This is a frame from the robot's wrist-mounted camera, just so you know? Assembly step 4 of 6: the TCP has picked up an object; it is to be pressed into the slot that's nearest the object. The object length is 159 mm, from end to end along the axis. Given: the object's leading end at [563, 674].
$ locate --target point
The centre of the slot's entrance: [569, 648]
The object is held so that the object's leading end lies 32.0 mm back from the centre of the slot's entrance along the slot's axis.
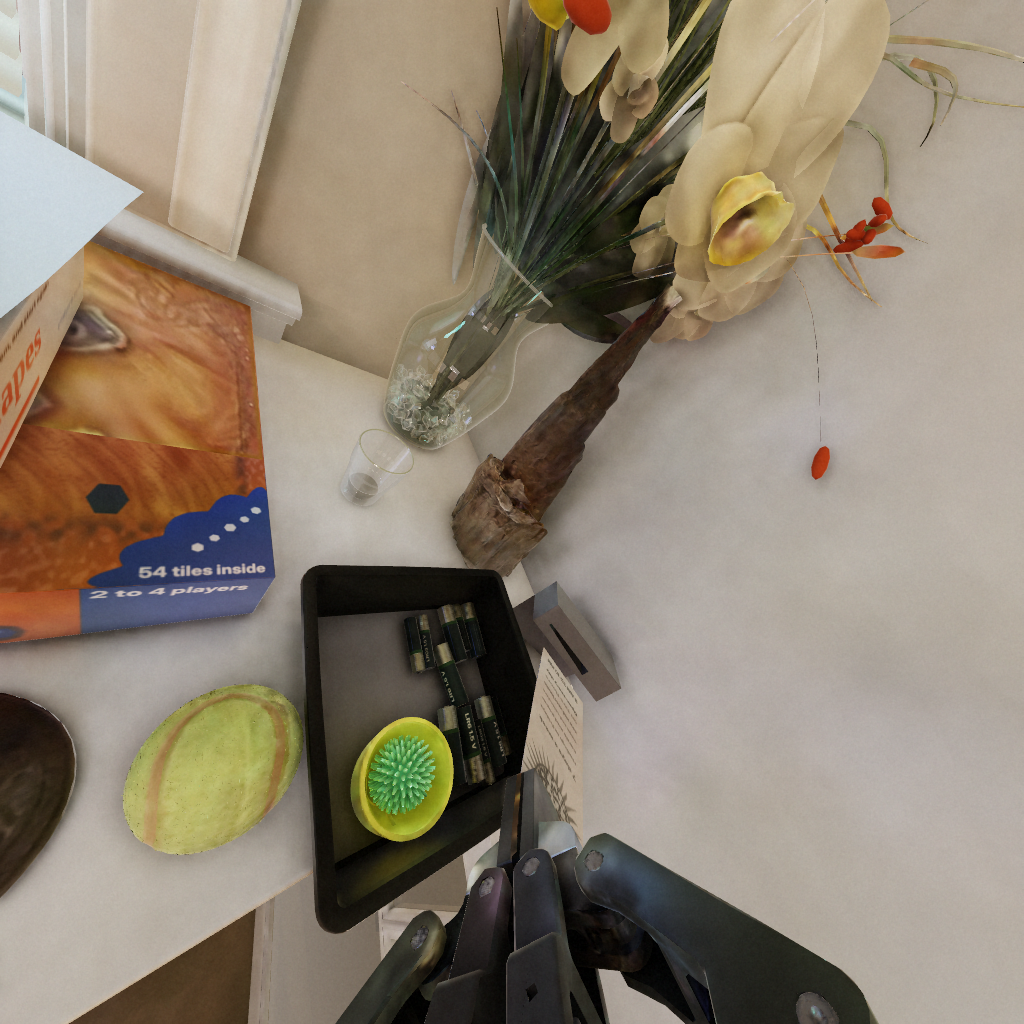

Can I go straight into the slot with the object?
No. Swing the object's tail end 3 degrees to the right and 15 degrees further from the camera, pivoting on its leading end. Move the object 7 mm to the right. Then guide it straight in.
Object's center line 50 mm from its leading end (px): [560, 708]
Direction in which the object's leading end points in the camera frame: [0.17, 0.01, 0.99]
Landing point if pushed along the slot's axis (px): [561, 650]
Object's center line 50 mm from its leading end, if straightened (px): [566, 726]
